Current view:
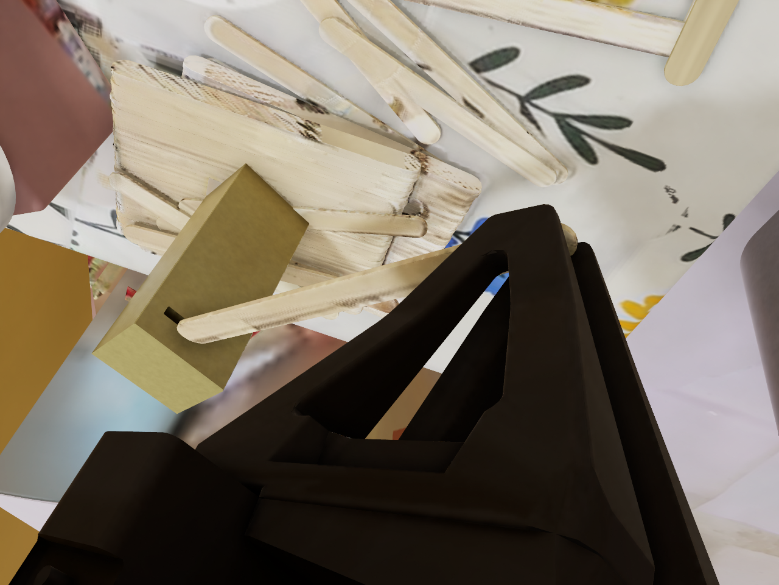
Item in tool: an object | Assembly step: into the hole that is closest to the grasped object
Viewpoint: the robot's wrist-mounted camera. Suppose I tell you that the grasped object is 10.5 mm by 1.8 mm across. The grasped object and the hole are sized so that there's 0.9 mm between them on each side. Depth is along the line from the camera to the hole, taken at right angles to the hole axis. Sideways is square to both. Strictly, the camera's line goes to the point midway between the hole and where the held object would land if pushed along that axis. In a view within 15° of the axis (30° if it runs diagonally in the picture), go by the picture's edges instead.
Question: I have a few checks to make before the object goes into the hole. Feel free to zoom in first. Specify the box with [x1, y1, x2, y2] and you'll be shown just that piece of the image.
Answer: [70, 260, 260, 450]
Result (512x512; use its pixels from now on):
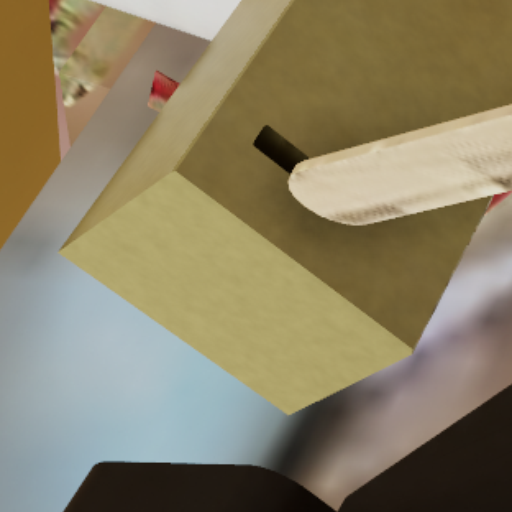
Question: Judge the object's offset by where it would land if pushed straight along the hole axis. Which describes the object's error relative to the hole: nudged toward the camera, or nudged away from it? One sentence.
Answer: It's nudged toward the camera.
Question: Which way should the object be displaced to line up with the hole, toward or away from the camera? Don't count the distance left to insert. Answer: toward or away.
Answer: away
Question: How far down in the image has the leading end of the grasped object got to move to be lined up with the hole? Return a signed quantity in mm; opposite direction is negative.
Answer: -3.8
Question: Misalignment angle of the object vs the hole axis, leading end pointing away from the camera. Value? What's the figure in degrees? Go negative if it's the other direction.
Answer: -0.7
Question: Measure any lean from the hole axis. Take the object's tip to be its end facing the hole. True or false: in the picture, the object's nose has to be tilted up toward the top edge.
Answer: False
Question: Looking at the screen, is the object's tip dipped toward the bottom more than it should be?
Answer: No
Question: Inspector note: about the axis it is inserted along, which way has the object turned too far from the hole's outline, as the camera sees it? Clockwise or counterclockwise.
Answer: counterclockwise
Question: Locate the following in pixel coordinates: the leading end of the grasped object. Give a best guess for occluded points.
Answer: (307, 200)
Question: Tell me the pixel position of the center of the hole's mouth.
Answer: (299, 165)
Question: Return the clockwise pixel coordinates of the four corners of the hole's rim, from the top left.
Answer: (265, 123), (345, 186), (333, 207), (251, 144)
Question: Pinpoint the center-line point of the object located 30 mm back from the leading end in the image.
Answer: (494, 152)
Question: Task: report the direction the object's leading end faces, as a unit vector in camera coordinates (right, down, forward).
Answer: [-0.81, 0.20, 0.55]
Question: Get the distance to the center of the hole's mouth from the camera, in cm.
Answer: 22.3 cm
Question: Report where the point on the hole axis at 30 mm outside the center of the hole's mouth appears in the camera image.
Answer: (442, 72)
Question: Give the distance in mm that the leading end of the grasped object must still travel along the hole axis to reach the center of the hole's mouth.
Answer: 11.5 mm
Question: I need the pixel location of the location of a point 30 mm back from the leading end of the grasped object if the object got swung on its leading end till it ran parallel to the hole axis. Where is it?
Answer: (462, 103)
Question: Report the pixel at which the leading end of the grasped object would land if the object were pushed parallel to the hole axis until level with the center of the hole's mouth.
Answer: (254, 232)
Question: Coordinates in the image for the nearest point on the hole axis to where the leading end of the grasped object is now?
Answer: (351, 132)
